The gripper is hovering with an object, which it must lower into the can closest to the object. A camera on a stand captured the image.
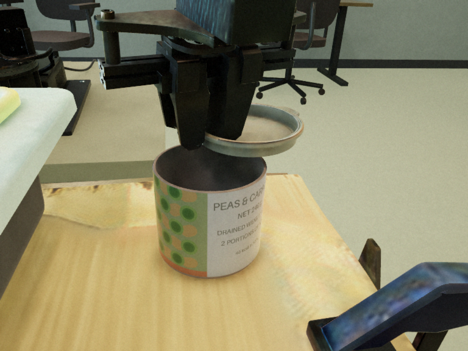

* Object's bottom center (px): (246, 135)
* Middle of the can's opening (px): (210, 163)
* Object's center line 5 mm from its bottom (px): (247, 127)
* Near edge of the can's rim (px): (206, 191)
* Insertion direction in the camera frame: [-0.04, 0.88, 0.48]
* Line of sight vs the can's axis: 63°
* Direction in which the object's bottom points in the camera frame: [-0.03, 0.87, 0.50]
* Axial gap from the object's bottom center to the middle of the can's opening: 0.94 cm
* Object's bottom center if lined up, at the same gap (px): (210, 147)
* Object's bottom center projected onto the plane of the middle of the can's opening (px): (245, 149)
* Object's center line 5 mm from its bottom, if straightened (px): (247, 127)

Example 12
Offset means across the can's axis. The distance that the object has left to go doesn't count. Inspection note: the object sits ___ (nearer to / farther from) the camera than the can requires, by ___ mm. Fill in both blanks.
Farther from, 19.5 mm

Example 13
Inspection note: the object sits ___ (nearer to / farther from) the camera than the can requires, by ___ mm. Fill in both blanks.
Farther from, 19.5 mm

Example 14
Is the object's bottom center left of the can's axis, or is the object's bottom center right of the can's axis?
Right

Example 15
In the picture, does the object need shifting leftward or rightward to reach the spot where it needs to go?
It needs shifting leftward.

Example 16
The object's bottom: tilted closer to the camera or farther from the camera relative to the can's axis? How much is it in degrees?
Farther, 1°

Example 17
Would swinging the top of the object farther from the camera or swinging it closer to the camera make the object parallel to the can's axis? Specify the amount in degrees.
Farther, 1°

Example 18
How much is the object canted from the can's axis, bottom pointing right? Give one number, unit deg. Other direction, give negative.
1
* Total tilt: 1°
